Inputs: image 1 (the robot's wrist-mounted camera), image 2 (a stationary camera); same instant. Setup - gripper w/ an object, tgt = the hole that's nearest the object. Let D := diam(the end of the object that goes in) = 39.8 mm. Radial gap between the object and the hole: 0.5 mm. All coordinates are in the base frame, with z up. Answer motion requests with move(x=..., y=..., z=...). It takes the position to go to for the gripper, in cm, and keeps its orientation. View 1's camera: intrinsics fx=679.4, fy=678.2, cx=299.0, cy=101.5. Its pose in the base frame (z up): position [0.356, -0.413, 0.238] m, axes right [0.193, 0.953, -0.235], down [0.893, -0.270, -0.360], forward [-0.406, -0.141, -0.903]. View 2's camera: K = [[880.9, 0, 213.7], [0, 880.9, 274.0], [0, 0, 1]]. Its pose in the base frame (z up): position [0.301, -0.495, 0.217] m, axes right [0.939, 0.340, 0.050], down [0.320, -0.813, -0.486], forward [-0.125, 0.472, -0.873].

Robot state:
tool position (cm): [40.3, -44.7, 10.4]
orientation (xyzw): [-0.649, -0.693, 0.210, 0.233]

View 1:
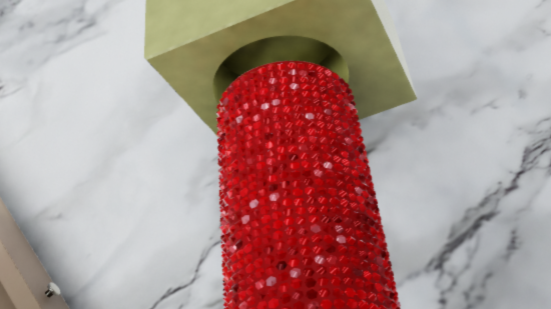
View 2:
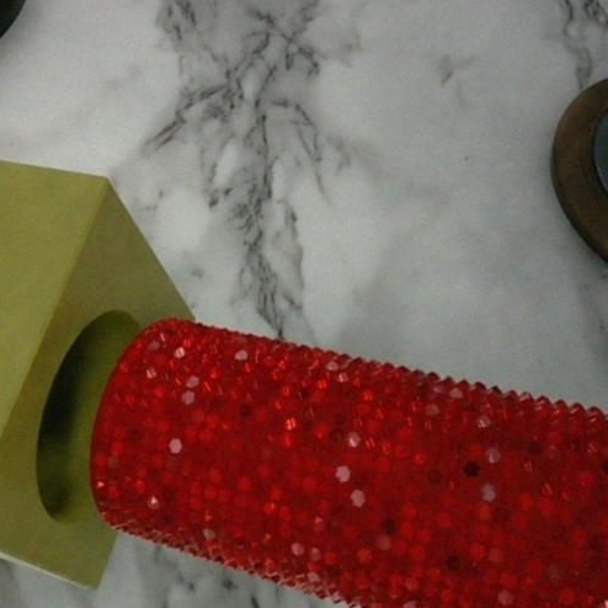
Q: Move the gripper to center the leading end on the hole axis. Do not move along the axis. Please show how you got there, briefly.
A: Now at [40.3, -44.7, 10.4]
Move by [0.1, -0.1, -0.2]
x: 40.3 + 0.1 = 40.4
y: -44.7 - 0.1 = -44.8
z: 10.4 - 0.2 = 10.2
So: move(x=40.4, y=-44.8, z=10.2)
